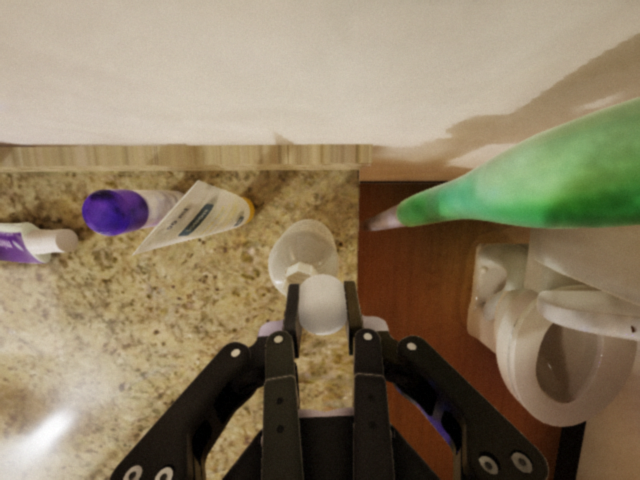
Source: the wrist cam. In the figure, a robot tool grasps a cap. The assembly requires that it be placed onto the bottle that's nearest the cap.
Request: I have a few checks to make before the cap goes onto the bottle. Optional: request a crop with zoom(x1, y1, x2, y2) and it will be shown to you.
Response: zoom(270, 230, 430, 390)
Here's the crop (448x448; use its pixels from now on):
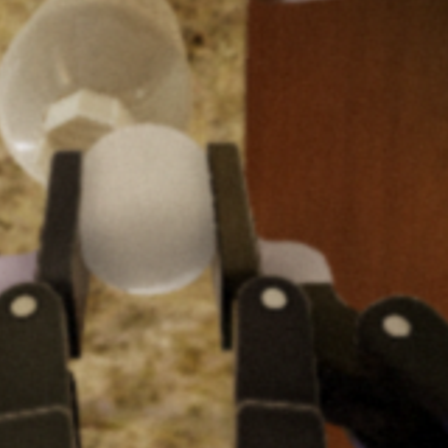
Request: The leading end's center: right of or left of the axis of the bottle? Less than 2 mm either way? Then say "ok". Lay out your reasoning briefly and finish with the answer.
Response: Leading end at [146, 178], bottle at [82, 159]
Gap along the axis ≈ 6.4 mm
Pushed straight on, it lands at [145, 168]
Its miss has a component of 63.5 px right
Scale that way ≈ 4.46 px/mm
Offset = 63.5 / 4.46 = 14.2 mm
=> Right
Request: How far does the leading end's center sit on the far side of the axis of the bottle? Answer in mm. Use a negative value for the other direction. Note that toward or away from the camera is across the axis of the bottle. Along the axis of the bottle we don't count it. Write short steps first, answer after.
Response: Leading end at [146, 178], bottle at [82, 159]
Gap along the axis ≈ 6.4 mm
Pushed straight on, it lands at [145, 168]
Its miss has a component of 3.9 px farther from the camera
Scale that way ≈ 4.26 px/mm
Offset = 3.9 / 4.26 = 0.9 mm
=> 0.9
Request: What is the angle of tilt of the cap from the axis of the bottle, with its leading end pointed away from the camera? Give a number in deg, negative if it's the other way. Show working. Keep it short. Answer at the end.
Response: If it were straight, the cap would be seen about 21° from end-on
It's seen about 38° from end-on
Its back end leans 38 - 21 = 17° farther from the camera, so its leading end points closer to the camera
=> -17
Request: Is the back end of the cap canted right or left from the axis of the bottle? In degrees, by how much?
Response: 2° right
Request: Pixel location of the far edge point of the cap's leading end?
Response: [140, 229]
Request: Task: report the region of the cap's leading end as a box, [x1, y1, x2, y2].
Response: [80, 123, 212, 229]
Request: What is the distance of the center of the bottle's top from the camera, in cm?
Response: 17.8 cm
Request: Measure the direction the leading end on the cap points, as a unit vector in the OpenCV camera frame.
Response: [-0.01, -0.45, 0.89]
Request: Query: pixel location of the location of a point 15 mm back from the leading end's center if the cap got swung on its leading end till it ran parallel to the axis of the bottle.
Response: [147, 205]
